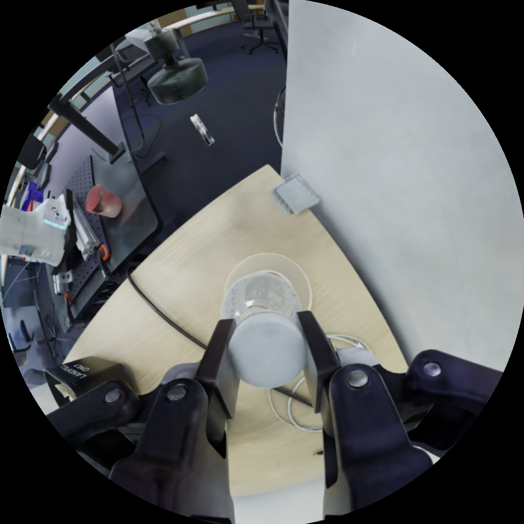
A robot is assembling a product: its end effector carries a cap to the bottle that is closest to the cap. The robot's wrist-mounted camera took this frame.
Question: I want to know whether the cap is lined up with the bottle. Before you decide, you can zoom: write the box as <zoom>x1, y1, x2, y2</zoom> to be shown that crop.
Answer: <zoom>210, 270, 330, 390</zoom>
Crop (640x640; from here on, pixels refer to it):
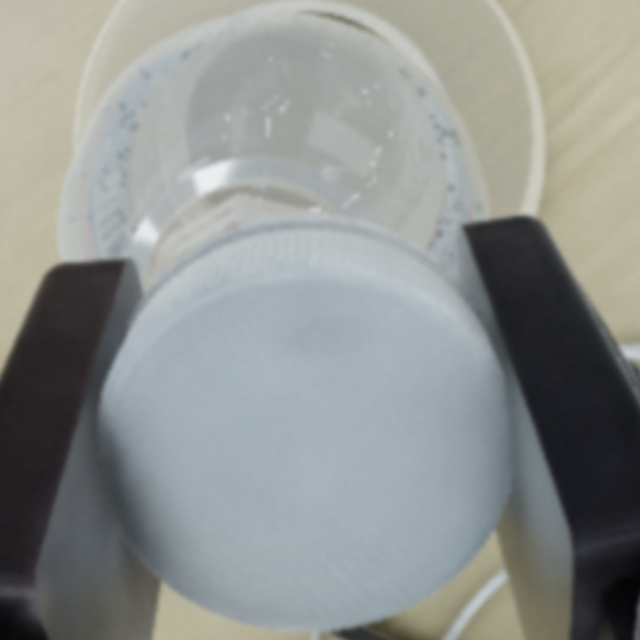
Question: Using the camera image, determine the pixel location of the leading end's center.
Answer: [307, 398]
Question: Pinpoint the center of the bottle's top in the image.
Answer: [251, 317]
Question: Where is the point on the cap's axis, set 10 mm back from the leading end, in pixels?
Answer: [306, 453]
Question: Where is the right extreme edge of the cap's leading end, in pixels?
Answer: [495, 418]
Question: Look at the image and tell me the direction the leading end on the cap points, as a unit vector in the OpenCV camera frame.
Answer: [0.04, 0.08, 1.00]
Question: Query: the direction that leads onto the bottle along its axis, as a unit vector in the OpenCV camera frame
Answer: [0.05, 0.07, 1.00]
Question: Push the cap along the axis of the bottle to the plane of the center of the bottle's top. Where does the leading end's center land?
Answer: [312, 297]
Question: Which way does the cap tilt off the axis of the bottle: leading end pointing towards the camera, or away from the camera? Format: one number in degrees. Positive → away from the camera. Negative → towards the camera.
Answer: 0
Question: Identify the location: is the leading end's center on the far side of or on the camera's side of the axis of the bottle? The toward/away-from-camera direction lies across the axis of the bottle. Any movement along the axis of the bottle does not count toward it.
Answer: Camera's side
